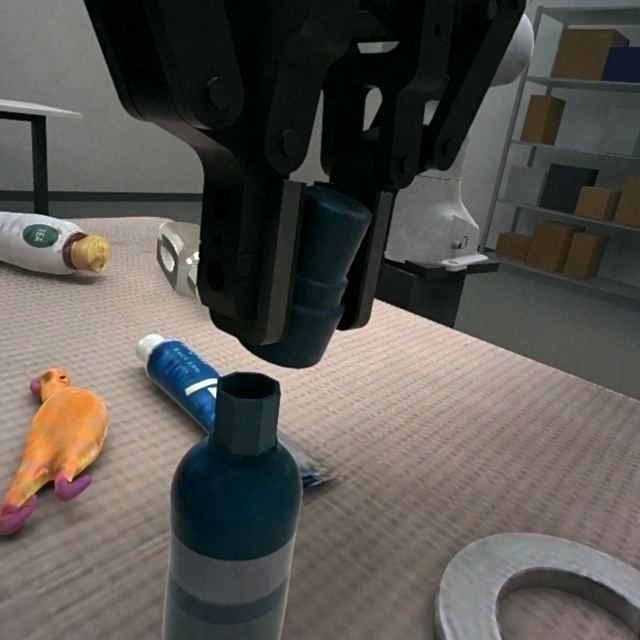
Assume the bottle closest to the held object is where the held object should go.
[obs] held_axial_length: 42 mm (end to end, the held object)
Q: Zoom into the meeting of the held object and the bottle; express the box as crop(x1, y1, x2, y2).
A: crop(120, 140, 480, 500)
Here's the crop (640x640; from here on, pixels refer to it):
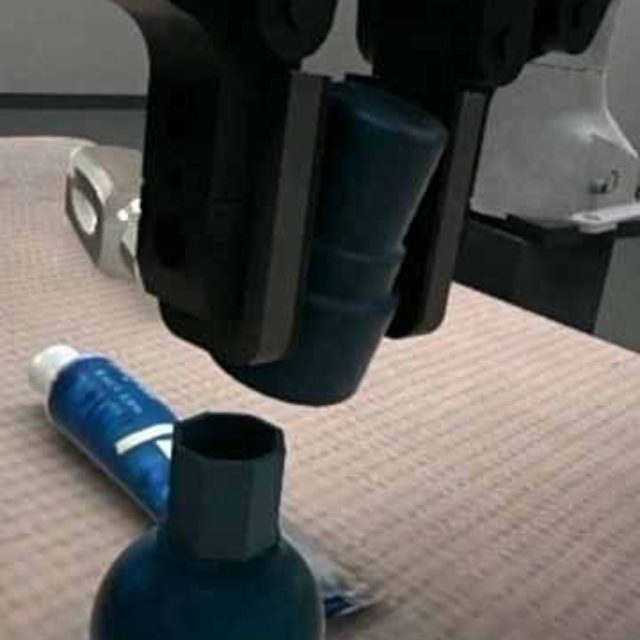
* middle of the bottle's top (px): [229, 436]

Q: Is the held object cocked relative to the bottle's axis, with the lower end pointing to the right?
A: no

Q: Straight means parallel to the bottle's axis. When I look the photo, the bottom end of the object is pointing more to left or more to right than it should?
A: left

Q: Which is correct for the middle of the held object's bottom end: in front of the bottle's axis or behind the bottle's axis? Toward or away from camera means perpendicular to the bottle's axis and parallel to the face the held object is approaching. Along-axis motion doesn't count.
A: in front

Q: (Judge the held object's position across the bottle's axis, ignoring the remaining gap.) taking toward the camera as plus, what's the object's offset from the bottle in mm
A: +3 mm
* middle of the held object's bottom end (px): [281, 360]
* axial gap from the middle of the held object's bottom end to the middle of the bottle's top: 15 mm

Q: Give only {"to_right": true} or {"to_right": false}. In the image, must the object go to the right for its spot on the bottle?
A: {"to_right": false}

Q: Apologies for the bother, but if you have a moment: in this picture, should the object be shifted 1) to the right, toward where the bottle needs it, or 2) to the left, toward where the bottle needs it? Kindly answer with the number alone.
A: 2
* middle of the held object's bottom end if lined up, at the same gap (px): [238, 347]
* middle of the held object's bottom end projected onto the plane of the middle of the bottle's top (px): [270, 449]
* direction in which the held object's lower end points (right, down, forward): [-0.35, 0.82, 0.45]

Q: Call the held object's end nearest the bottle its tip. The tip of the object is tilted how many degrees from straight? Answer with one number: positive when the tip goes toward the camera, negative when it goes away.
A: -9°

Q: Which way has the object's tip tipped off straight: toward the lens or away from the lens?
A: Away from the lens, by 9°.
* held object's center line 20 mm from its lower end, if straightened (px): [296, 232]
